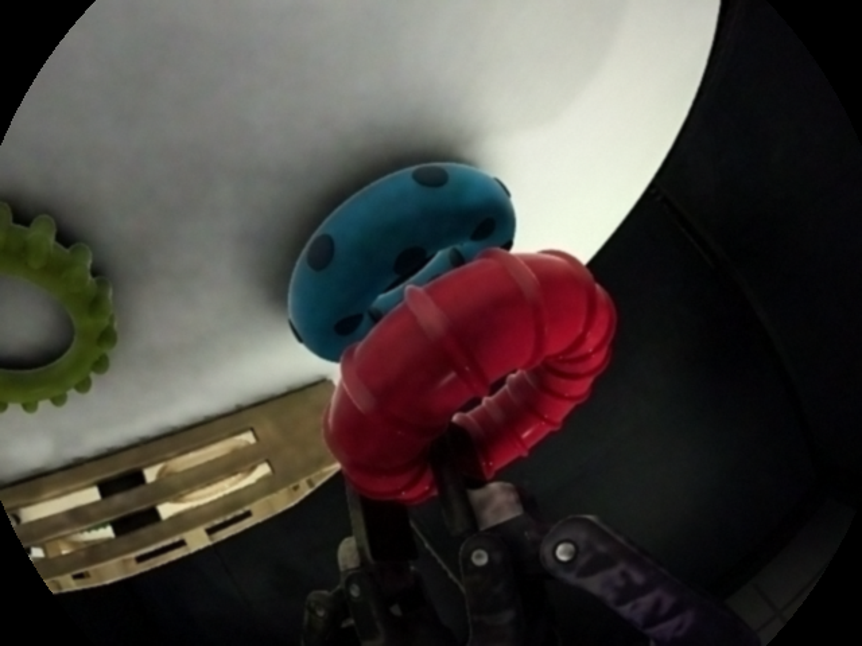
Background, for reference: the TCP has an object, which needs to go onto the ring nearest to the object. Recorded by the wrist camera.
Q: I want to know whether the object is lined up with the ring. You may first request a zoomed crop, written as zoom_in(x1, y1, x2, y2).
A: zoom_in(150, 50, 650, 550)
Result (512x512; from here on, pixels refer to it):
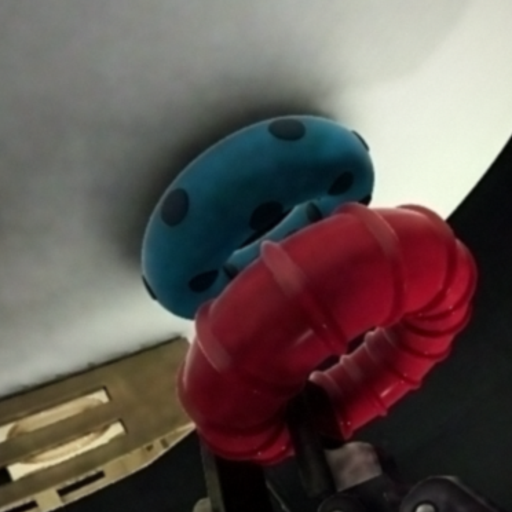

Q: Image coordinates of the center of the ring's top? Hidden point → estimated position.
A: (288, 259)

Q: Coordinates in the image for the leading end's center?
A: (318, 321)

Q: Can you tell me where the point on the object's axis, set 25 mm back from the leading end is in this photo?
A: (361, 381)

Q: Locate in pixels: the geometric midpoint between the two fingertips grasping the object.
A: (259, 405)

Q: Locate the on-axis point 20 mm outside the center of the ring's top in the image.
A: (320, 303)

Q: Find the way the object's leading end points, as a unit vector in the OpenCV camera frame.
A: [-0.44, -0.61, 0.66]

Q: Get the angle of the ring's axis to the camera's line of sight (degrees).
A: 71 deg

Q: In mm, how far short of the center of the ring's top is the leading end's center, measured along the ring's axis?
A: 25.7 mm

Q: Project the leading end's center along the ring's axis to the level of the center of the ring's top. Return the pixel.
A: (274, 260)

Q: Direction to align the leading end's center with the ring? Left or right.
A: right

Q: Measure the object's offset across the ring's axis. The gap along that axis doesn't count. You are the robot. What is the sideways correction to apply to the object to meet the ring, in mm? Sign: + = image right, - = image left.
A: +4.3 mm

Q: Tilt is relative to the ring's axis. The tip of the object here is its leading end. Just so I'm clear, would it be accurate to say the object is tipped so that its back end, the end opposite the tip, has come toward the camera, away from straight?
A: Yes

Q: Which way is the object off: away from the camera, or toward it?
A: toward

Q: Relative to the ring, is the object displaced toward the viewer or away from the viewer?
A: Toward the viewer
